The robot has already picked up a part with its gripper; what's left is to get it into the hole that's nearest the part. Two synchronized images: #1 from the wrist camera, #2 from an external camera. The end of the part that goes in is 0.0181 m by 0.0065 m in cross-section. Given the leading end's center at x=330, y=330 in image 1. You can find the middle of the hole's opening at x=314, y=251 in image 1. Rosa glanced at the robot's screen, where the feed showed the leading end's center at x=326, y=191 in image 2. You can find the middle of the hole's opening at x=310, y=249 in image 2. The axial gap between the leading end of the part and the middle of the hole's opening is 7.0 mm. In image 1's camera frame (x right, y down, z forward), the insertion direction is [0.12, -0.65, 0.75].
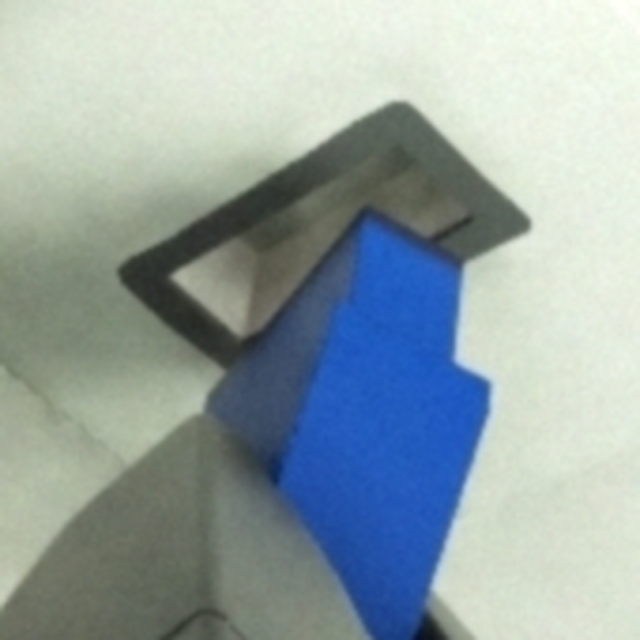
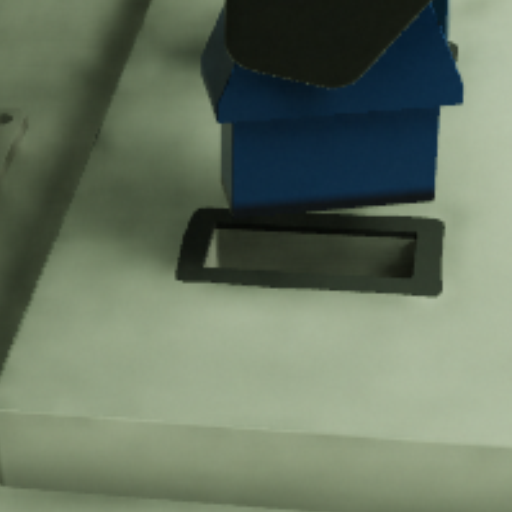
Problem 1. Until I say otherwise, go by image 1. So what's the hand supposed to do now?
Tilt the part's rear end 4° away from the viewer, pivoting on its leading end. Roll it 18° clockwise, as seen from its rear end. Shift the part 0.2 cm to the left and 0.1 cm away from the viewer. Then slide it straight in.
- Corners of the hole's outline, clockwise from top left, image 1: x=159, y=279, x=397, y=141, x=478, y=220, x=240, y=349
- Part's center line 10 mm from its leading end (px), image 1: x=308, y=455
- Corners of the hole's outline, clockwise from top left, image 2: x=213, y=221, x=418, y=232, x=413, y=279, x=200, y=267
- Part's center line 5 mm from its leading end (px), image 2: x=327, y=142
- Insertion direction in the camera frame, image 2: [0.06, 0.86, 0.51]
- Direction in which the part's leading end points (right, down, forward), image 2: [0.02, 0.89, 0.47]
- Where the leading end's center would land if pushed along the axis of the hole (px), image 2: x=327, y=255
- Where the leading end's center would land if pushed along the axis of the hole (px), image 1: x=343, y=247
